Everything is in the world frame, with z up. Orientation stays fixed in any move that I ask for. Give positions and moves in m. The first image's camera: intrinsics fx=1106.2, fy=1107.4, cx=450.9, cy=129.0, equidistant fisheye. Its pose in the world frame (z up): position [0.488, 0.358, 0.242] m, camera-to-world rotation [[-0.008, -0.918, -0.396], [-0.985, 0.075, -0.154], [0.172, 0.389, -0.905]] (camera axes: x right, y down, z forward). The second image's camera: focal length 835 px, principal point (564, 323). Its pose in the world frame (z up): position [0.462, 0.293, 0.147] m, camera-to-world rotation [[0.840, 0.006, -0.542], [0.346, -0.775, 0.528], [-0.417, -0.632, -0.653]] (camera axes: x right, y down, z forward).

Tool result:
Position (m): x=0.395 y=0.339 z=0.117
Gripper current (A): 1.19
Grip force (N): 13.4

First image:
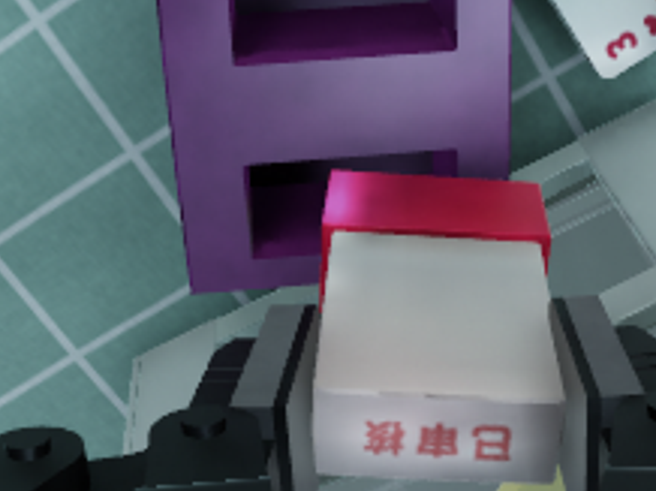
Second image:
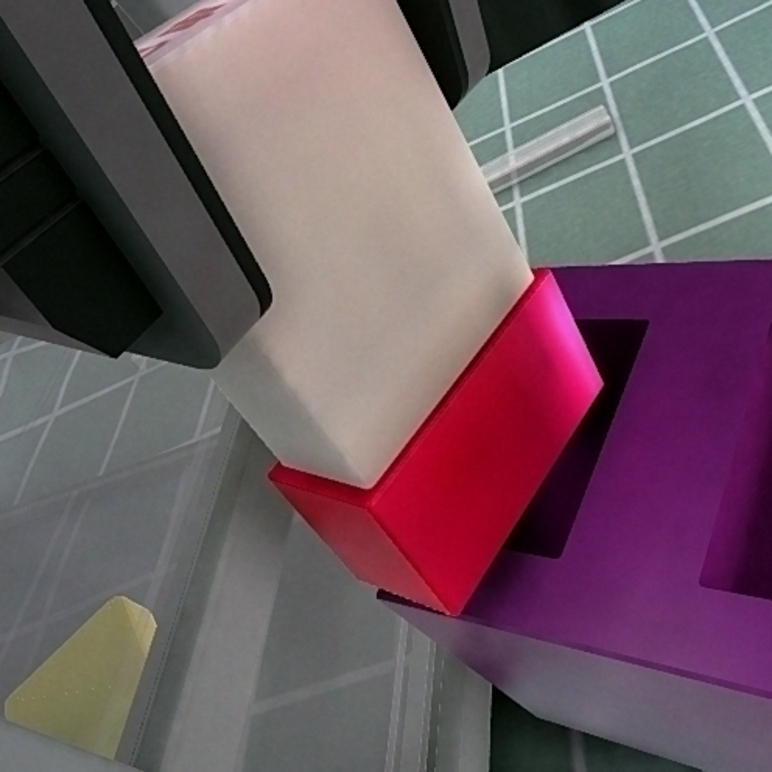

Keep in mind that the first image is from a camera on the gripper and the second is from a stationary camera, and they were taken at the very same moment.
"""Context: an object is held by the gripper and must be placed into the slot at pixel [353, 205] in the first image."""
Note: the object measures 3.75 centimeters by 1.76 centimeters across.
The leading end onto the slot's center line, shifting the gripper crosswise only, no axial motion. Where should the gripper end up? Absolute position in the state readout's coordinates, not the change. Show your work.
Now at x=0.395 y=0.339 z=0.117
Move by x=0.000 y=0.014 z=0.000
x: 0.395 + 0.000 = 0.395
y: 0.339 + 0.014 = 0.353
z: 0.117 + 0.000 = 0.117
Answer: x=0.395 y=0.353 z=0.117

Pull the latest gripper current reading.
1.19 A
